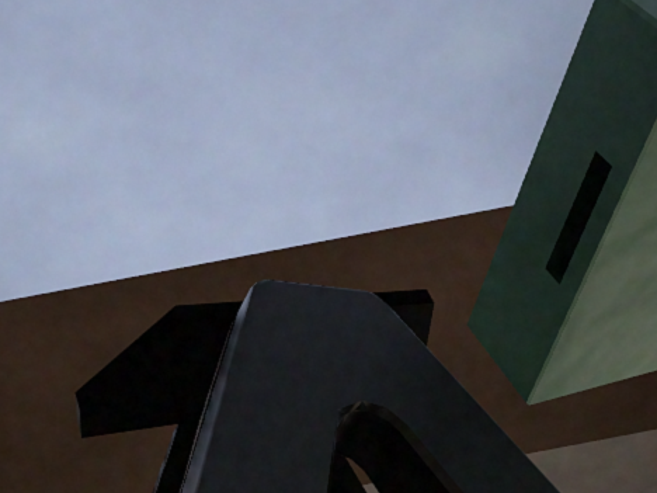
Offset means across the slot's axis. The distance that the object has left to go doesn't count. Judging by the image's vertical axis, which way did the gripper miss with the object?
Down
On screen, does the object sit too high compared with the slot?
No
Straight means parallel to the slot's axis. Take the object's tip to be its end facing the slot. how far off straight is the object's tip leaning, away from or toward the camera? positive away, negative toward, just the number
-2°
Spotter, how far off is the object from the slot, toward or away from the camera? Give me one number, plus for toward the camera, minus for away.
-3.5 mm
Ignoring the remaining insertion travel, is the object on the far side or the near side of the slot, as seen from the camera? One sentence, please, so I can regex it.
It is on the far side.
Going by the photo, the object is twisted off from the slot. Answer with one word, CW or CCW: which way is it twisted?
CW
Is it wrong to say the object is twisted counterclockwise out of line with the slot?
Yes
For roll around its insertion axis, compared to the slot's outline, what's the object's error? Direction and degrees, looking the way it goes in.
Clockwise 8°
